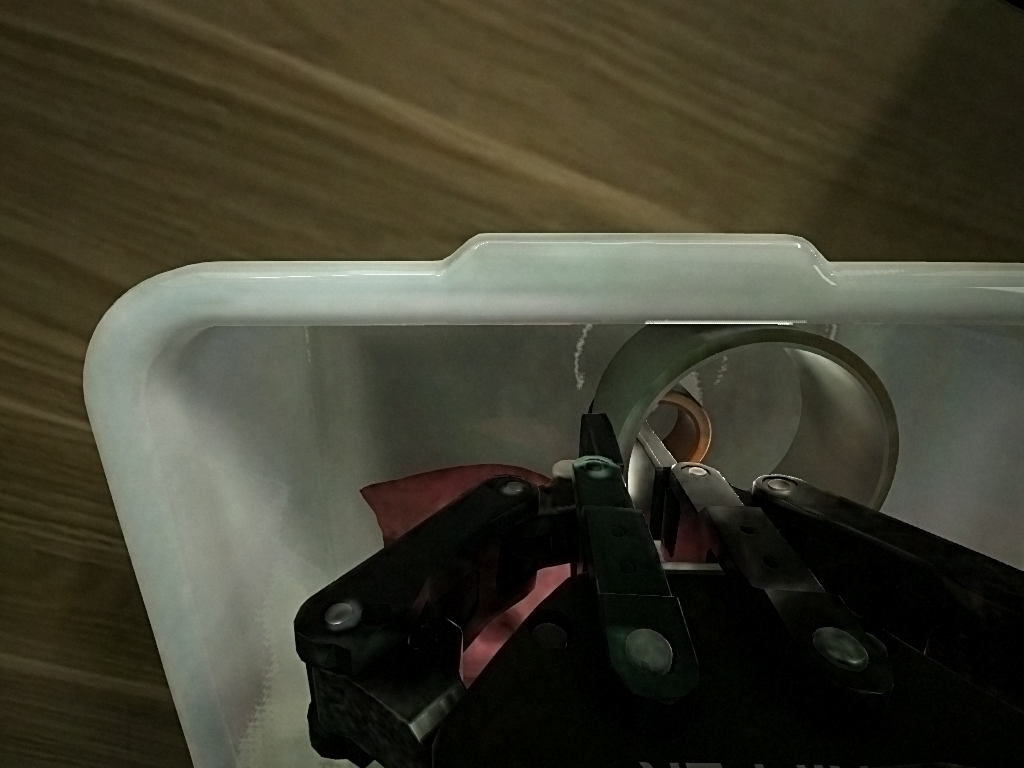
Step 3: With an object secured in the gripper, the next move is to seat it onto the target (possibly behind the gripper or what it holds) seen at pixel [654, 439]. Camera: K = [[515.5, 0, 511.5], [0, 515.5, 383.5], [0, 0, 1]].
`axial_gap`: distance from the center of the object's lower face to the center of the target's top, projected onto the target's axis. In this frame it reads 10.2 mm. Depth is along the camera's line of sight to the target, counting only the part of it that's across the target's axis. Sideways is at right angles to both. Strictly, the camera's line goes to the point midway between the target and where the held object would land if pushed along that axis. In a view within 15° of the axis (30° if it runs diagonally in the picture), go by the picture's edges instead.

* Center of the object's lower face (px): x=701, y=417
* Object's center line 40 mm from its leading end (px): x=746, y=464
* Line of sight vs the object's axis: 29°
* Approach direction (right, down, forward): [-0.02, -0.35, 0.94]
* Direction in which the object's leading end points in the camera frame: [0.01, -0.30, 0.95]
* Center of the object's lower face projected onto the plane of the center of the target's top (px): x=692, y=406
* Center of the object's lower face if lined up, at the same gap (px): x=661, y=451
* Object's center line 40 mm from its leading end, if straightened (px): x=749, y=470

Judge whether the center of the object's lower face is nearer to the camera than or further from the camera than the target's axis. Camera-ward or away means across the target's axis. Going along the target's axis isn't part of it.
Nearer

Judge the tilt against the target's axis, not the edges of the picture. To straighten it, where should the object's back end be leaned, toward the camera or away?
It should be leaned away from the camera.

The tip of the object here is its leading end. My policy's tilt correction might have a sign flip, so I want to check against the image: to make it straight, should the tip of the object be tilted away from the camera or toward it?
The tip should be tilted toward the camera.

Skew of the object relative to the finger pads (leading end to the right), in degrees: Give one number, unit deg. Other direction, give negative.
0
